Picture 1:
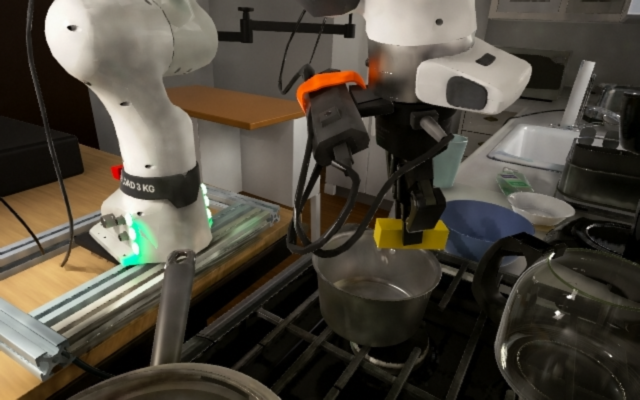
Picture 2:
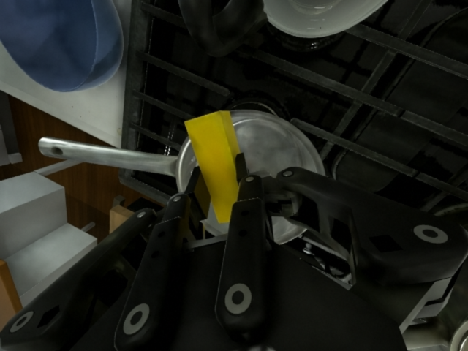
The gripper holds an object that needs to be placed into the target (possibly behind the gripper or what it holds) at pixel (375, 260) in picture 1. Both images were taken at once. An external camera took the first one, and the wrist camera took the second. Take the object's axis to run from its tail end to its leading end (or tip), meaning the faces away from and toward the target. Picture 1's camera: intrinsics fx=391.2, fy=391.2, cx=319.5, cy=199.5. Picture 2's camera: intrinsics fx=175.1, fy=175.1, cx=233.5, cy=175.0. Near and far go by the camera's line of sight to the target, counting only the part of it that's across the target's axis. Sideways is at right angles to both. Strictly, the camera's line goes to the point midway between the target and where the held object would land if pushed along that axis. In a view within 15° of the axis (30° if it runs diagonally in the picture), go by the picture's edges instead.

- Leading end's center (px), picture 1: (408, 243)
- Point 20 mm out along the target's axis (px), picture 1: (377, 245)
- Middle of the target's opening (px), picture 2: (243, 189)
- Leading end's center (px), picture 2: (227, 163)
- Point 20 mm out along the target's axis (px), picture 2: (238, 199)
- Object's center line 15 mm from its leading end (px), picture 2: (223, 169)
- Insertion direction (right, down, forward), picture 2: [0.24, -0.38, 0.89]
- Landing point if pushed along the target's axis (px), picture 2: (234, 155)
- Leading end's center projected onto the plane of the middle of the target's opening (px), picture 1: (405, 260)

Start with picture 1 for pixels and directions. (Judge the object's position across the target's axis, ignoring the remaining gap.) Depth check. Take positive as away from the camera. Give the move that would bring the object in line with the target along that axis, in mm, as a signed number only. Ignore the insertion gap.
-10.3

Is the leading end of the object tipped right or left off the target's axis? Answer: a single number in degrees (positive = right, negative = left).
-3

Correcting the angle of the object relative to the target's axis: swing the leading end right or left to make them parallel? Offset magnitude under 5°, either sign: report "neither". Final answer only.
neither

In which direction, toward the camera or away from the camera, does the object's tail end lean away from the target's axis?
Toward

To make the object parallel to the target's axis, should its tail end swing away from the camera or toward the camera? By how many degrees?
2° away

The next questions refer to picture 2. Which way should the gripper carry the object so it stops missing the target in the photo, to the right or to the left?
It should carry it to the right.

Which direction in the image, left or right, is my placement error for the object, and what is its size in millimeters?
Left, 24.3 mm
